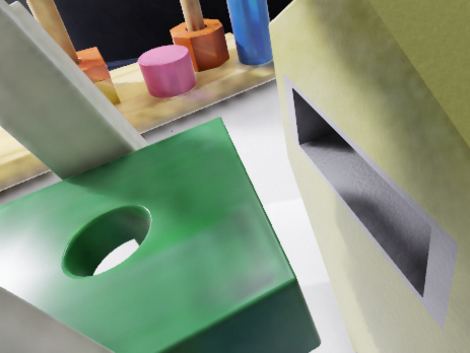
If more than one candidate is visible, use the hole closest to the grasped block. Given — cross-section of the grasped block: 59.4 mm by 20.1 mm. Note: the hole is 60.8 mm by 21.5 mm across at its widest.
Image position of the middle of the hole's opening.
[345, 173]
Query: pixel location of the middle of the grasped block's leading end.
[261, 206]
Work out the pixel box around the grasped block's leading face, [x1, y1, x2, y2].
[220, 115, 323, 345]
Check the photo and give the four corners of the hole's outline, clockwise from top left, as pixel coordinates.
[291, 86], [431, 227], [423, 298], [299, 144]
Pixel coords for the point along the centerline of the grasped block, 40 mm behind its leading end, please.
[81, 292]
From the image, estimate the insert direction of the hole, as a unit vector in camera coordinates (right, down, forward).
[0.89, -0.30, 0.35]
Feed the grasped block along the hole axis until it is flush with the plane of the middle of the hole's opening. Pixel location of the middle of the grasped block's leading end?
[345, 172]
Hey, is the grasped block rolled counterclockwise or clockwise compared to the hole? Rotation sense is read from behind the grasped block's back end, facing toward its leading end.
Counterclockwise
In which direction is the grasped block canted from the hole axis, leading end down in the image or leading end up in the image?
Up
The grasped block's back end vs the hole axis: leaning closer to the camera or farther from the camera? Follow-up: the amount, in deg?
Farther, 7 deg
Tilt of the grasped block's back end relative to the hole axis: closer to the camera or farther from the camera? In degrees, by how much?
Farther, 7 deg
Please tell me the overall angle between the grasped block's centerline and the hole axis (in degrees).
8 deg
